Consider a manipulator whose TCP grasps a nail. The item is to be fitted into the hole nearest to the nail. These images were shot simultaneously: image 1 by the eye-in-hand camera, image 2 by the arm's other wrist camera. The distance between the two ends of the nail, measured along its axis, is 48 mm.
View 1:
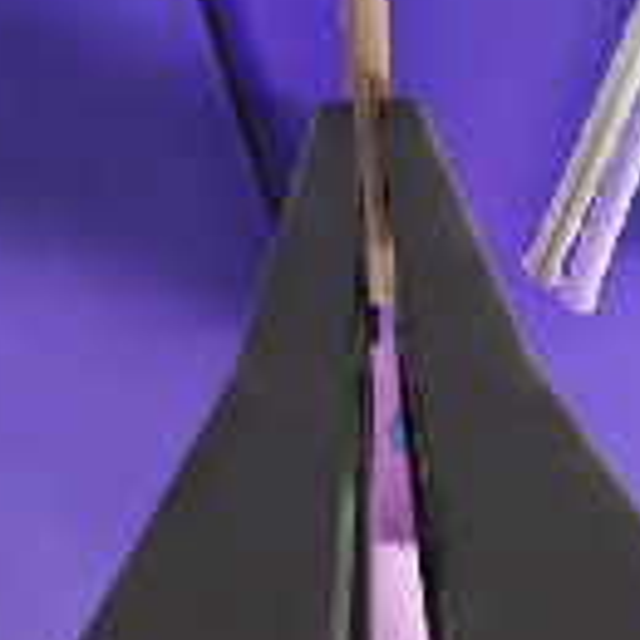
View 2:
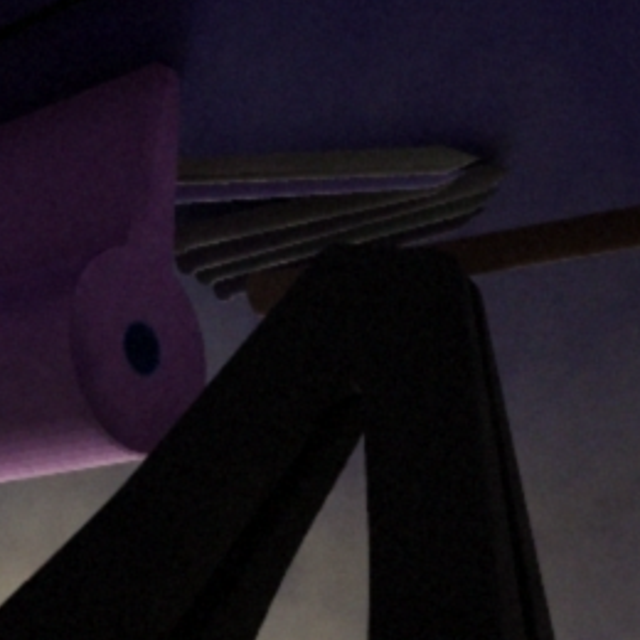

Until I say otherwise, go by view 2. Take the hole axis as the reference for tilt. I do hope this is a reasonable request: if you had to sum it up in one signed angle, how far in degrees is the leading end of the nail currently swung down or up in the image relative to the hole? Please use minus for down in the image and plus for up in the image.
+3.6°
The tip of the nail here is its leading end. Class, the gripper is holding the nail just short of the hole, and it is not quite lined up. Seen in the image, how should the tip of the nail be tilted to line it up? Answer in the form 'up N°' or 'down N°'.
down 3.6°
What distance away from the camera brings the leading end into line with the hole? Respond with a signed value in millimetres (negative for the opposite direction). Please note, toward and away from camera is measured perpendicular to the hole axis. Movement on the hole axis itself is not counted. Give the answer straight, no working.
-1
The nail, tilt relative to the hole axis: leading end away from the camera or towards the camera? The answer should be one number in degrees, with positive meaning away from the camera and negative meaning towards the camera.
-7.8
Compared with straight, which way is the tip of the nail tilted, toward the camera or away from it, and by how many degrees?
Toward the camera, 7.8°
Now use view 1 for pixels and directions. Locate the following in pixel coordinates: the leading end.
(382, 286)
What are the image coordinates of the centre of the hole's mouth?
(421, 427)
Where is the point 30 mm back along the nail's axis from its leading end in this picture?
(363, 20)
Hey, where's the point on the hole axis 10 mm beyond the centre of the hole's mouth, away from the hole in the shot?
(402, 354)
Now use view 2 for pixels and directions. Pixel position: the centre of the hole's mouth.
(142, 348)
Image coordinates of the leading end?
(254, 293)
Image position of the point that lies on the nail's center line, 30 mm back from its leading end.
(535, 244)
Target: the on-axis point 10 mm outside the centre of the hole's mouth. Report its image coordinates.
(212, 331)
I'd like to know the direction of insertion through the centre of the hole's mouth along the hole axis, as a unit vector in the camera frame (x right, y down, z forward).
[-0.81, 0.24, 0.54]
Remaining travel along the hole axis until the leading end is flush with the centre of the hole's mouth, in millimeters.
16 mm
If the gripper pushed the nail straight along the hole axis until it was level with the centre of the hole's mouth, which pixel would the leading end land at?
(141, 322)
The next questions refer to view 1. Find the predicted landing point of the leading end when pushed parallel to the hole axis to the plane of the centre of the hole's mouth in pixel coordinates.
(414, 403)
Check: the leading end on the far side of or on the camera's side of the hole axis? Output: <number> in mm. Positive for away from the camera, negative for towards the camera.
3
